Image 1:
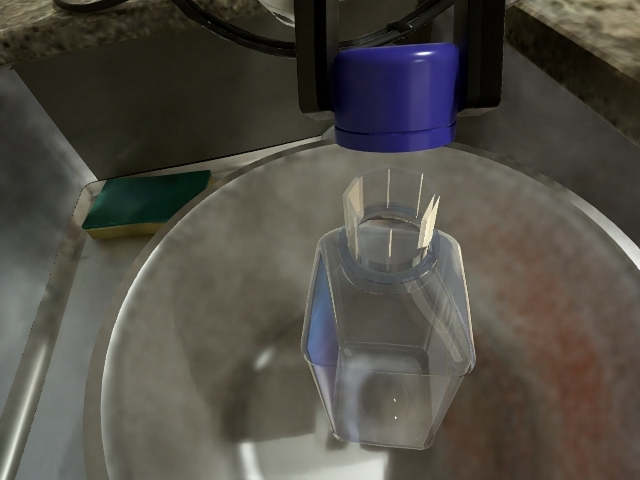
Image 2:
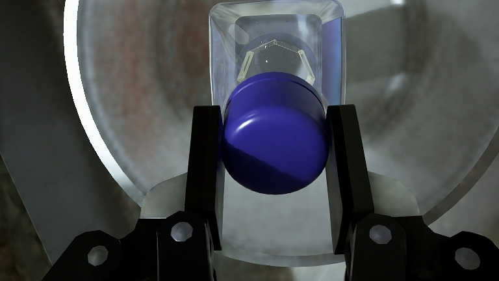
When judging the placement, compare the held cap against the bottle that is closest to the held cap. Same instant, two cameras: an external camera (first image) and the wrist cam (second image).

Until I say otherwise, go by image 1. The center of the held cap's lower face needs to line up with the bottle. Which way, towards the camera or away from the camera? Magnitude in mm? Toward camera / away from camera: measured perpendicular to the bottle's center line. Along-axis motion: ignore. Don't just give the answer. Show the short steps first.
Leading end at (393, 137), bottle at (390, 194)
Gap along the axis ≈ 11.0 mm
Pushed straight on, it lands at (391, 169)
Its miss has a component of 25.8 px away from the camera
Scale that way ≈ 2.37 px/mm
Offset = 25.8 / 2.37 = 10.9 mm
=> Towards, 10.9 mm

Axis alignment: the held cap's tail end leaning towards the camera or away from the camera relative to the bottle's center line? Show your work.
If it were straight, the held cap would be seen about 55° from end-on
It's seen about 77° from end-on
Its tail end leans 77 - 55 = 22° away from the camera, so its leading end points towards the camera
=> Away

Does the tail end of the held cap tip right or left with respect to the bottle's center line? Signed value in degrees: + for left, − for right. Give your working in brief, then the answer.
Leading end at (393, 137)
20 mm back along its center line: (395, 55)
If it were straight, that would be at (396, 63)
The difference has a component of 1.6 px left
At about 4.29 px/mm, that's 1.6 / 4.29 = 0.4 mm
Its tail end leans asin(0.4 / 20) = 1° that way, so its leading end points right
=> 1

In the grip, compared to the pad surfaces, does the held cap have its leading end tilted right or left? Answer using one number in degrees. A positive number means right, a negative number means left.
0
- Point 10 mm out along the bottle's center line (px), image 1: (391, 166)
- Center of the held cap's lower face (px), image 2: (274, 116)
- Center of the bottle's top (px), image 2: (275, 79)
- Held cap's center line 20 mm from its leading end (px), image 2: (274, 153)
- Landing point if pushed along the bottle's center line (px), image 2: (274, 111)

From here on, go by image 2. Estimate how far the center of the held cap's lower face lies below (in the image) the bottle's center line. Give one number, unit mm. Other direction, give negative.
10.9
